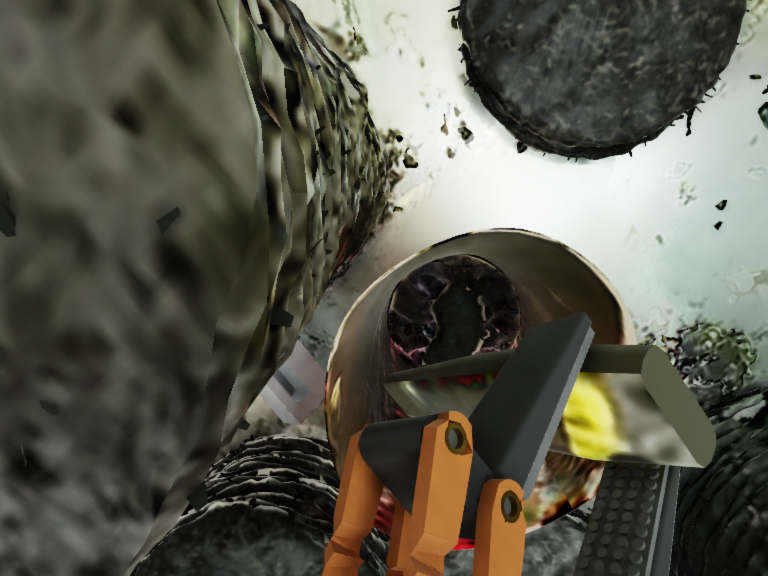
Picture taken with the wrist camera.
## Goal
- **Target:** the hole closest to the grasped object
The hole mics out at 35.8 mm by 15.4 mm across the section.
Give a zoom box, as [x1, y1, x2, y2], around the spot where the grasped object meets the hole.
[150, 186, 540, 576]
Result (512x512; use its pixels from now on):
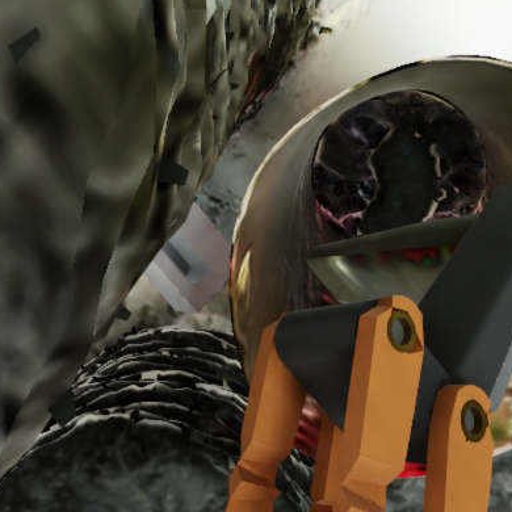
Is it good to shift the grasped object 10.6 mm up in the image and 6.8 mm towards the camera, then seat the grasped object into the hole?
No. Swing the grasped object's back end 6° away from the camera, pivoting on its leading end. Then make that move, and guide it straight in.
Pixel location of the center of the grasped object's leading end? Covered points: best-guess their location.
(330, 274)
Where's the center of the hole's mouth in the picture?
(184, 256)
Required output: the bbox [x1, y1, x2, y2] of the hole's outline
[160, 228, 207, 283]
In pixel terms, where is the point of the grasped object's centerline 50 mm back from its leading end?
(404, 277)
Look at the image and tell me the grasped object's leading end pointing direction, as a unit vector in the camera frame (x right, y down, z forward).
[-0.49, 0.17, 0.85]
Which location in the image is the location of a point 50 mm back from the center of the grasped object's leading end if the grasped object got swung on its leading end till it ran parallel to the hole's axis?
(414, 274)
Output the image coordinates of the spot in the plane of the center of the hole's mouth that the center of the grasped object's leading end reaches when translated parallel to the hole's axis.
(194, 274)
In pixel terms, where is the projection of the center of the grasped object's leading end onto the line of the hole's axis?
(316, 248)
